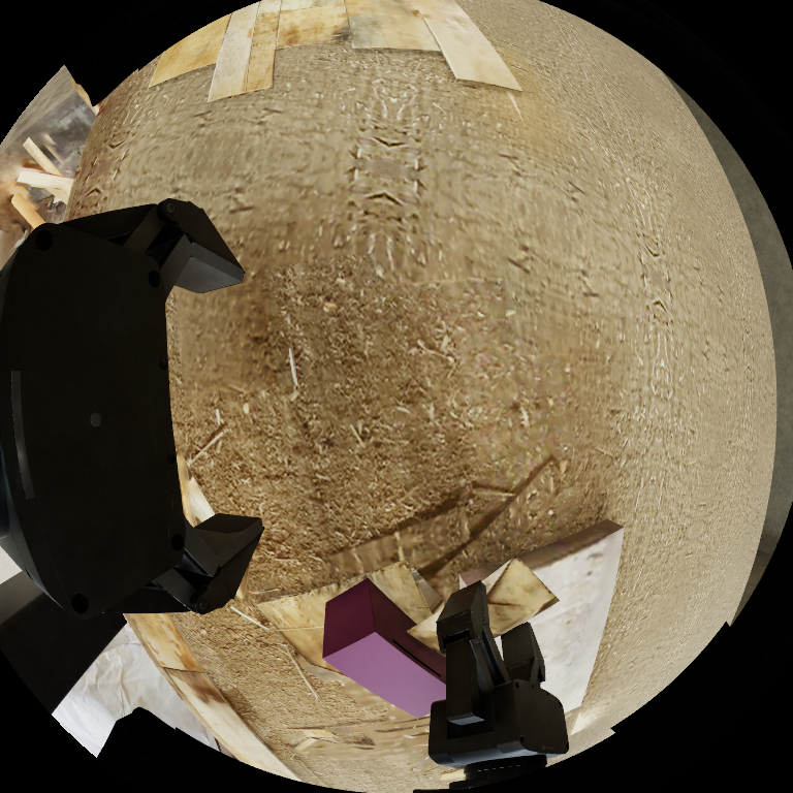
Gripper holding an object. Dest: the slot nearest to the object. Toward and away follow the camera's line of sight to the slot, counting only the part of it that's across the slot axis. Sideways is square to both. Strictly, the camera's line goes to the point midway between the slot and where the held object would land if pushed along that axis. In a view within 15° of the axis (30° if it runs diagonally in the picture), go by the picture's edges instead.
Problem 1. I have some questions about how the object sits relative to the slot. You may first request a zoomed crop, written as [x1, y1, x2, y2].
[340, 460, 610, 730]
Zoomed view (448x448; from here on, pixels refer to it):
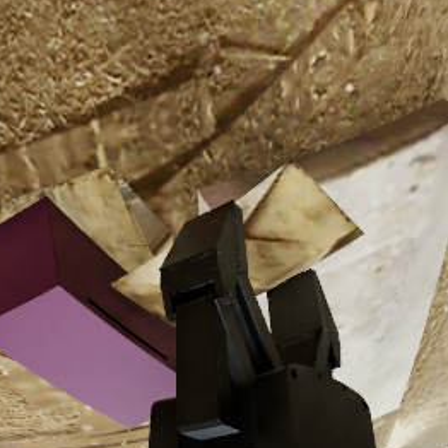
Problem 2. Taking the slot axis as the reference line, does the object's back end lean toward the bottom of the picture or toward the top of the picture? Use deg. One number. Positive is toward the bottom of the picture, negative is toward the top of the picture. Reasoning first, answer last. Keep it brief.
Leading end at (148, 309)
50 mm back along its center line: (230, 266)
If it were straight, that would be at (229, 257)
The difference has a component of 7.5 px toward the bottom of the picture
At about 1.88 px/mm, that's 7.5 / 1.88 = 4.0 mm
Its back end leans asin(4.0 / 50) = 5° that way, so its leading end points toward the top of the picture
Answer: +5
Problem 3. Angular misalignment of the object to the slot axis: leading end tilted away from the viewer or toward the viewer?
Away
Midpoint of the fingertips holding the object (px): (254, 241)
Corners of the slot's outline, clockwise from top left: (86, 296), (167, 357), (169, 362), (87, 301)
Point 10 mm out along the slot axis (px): (149, 322)
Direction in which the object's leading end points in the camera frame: [-0.77, 0.63, 0.10]
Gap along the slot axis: 3.7 mm
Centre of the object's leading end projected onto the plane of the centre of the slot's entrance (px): (142, 313)
